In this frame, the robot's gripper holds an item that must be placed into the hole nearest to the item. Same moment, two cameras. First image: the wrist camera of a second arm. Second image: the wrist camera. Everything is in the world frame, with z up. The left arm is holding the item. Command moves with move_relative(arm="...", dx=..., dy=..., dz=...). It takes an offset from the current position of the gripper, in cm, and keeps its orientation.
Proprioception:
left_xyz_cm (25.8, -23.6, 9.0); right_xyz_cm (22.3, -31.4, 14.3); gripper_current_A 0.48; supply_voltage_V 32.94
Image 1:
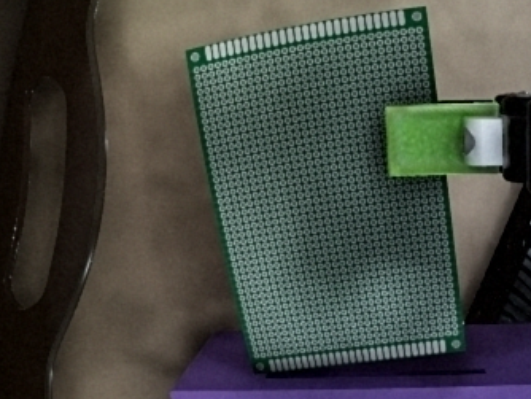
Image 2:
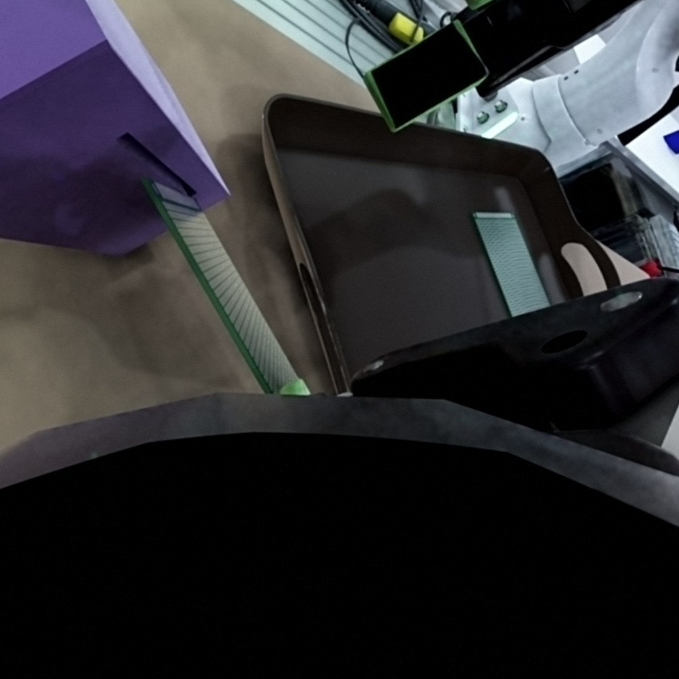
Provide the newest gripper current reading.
0.48 A

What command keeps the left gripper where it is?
move_relative(arm="left", dx=0.0, dy=0.0, dz=0.0)
